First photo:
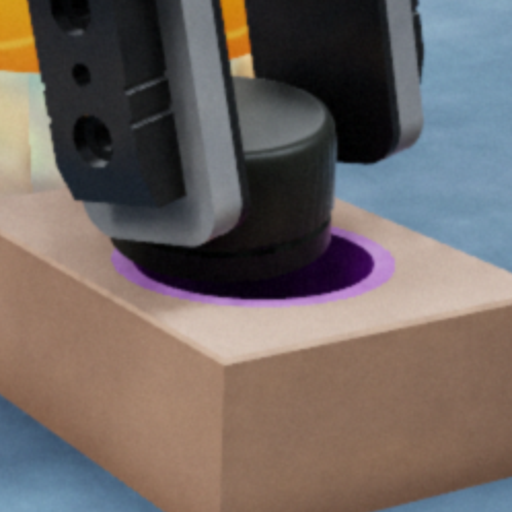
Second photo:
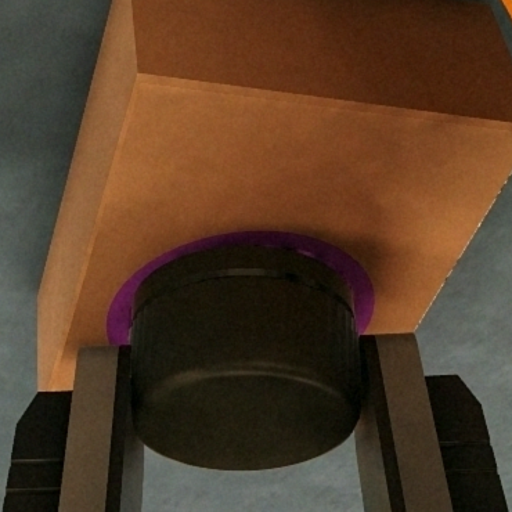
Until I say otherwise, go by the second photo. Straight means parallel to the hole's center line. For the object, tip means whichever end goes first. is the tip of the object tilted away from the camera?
no
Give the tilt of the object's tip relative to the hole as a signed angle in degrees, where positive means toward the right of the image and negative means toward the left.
+7°
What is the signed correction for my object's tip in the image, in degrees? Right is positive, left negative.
-7°
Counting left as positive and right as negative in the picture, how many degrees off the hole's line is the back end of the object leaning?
7°
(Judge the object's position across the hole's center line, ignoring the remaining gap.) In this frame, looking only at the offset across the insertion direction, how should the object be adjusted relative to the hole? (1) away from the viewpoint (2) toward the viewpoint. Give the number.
1
